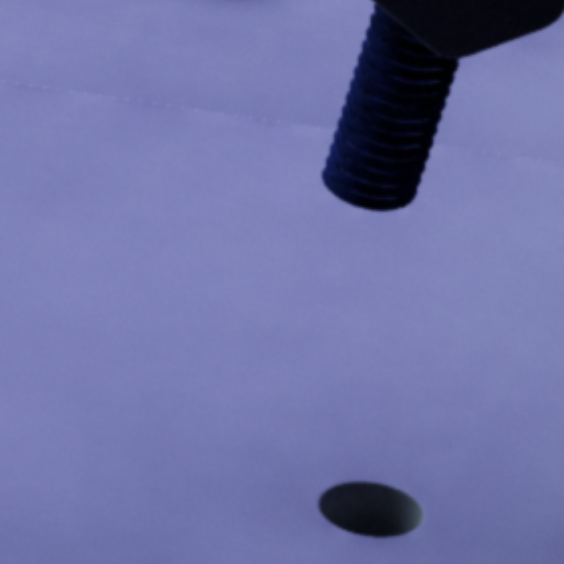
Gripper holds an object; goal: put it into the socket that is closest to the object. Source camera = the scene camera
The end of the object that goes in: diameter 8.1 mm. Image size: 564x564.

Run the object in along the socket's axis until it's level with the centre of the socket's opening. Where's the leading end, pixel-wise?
(325, 500)
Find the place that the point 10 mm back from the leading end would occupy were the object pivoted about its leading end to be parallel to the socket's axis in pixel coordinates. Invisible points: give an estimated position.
(383, 79)
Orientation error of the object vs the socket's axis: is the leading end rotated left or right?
left
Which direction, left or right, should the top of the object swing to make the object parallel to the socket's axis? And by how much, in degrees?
left, 8.5°
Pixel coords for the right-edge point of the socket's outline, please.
(422, 515)
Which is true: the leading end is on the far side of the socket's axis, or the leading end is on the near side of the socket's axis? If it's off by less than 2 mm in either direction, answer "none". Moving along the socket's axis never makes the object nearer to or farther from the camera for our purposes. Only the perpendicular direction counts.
none
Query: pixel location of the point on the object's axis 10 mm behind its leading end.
(399, 87)
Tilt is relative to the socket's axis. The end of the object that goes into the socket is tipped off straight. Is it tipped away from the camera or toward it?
away
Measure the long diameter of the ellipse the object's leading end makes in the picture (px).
97 px
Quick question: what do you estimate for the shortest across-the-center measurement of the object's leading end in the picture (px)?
50 px
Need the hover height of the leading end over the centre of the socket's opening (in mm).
31.0 mm
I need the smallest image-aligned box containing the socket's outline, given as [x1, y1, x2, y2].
[320, 482, 422, 535]
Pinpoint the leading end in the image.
(368, 186)
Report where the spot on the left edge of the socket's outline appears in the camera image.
(320, 501)
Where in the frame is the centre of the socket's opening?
(371, 508)
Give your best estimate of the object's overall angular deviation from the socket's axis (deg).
9.7°
